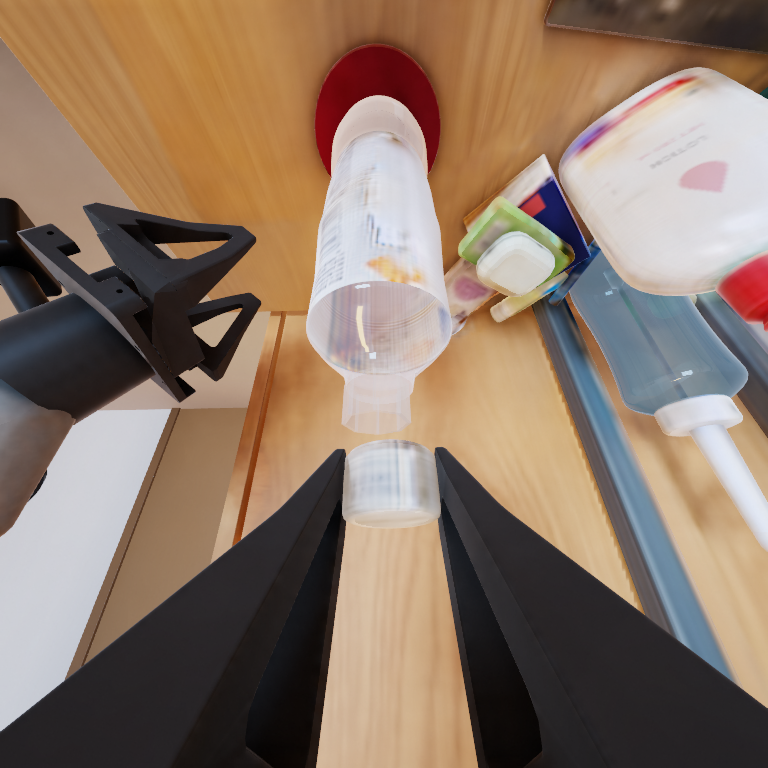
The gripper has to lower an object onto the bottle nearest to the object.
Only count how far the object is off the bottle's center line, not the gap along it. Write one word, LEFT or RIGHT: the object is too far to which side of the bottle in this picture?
RIGHT
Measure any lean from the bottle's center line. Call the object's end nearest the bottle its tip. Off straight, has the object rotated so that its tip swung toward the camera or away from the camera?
Away from the camera
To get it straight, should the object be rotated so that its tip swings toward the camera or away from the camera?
Toward the camera
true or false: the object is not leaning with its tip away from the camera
false
